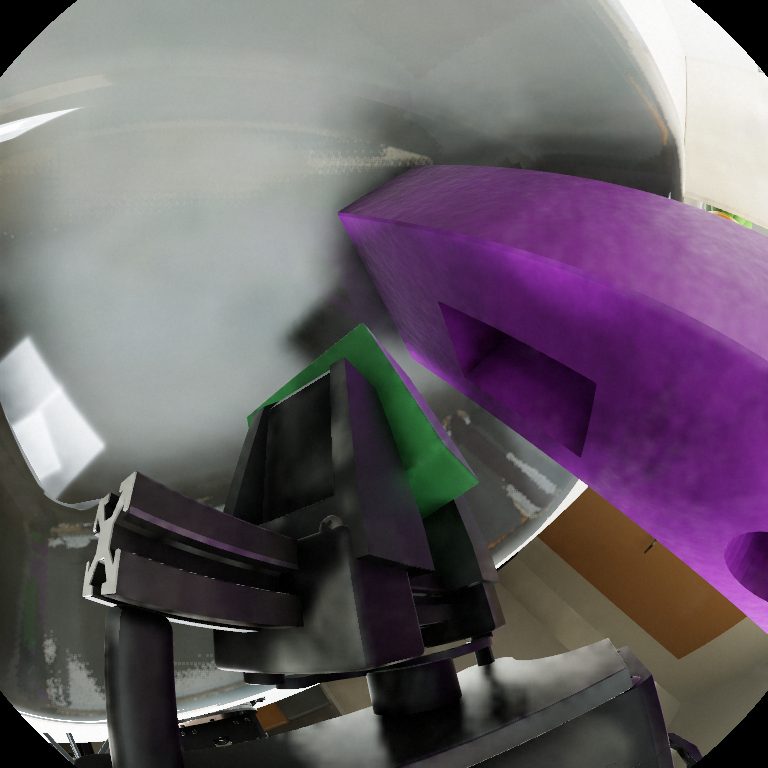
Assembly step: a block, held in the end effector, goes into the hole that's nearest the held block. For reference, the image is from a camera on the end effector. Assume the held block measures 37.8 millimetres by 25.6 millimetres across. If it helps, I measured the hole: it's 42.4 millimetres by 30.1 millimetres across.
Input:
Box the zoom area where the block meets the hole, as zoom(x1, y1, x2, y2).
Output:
zoom(190, 100, 650, 560)
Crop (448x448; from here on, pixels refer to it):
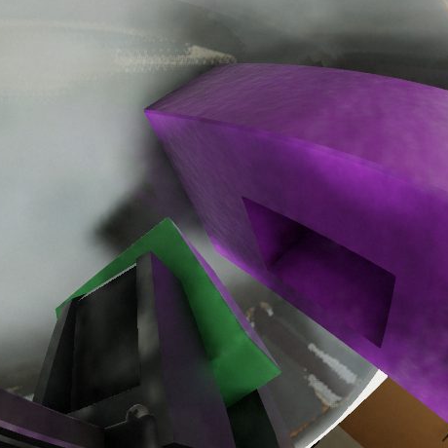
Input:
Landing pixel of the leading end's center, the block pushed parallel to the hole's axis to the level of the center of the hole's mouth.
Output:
(282, 239)
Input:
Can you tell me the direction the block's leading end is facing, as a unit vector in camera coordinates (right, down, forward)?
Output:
[0.79, -0.60, -0.12]
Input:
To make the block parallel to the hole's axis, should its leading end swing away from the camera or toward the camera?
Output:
Away
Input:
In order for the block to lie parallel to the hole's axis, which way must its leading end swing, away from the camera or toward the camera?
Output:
Away
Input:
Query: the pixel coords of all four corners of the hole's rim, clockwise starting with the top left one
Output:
(240, 195), (396, 276), (380, 348), (267, 270)
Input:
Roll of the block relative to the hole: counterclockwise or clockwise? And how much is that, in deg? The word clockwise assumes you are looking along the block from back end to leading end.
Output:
Clockwise, 2.5°
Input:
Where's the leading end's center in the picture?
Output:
(225, 292)
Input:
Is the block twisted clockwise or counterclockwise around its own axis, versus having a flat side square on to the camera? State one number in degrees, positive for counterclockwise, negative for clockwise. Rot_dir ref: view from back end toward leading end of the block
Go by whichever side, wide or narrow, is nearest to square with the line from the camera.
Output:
35.9
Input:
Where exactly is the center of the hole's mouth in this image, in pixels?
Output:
(315, 272)
